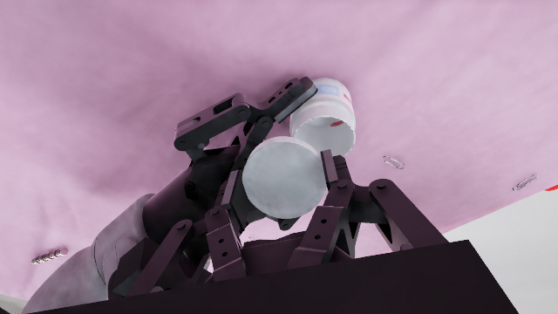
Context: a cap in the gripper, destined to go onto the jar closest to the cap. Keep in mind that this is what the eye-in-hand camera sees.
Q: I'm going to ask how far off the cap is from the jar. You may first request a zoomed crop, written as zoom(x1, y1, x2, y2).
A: zoom(170, 10, 430, 270)
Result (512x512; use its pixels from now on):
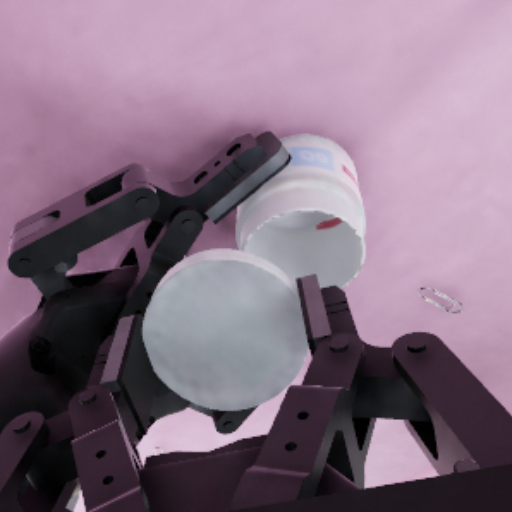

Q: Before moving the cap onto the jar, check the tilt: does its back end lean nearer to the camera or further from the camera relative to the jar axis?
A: Nearer

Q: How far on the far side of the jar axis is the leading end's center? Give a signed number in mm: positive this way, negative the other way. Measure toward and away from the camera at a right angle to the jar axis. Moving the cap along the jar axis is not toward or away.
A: 5.5

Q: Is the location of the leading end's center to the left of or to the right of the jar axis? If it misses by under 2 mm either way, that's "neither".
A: Left

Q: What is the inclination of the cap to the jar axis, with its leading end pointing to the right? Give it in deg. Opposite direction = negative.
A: 1

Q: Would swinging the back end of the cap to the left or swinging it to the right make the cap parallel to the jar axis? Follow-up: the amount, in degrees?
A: Right, 1°

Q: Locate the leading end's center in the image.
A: [226, 322]

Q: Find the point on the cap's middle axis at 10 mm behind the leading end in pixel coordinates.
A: [224, 335]

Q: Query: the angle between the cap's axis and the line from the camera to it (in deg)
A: 24°

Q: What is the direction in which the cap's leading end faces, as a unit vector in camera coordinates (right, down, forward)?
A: [0.09, -0.35, 0.93]

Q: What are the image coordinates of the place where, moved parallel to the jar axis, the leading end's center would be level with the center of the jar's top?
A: [229, 270]

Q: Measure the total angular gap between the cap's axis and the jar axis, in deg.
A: 24°
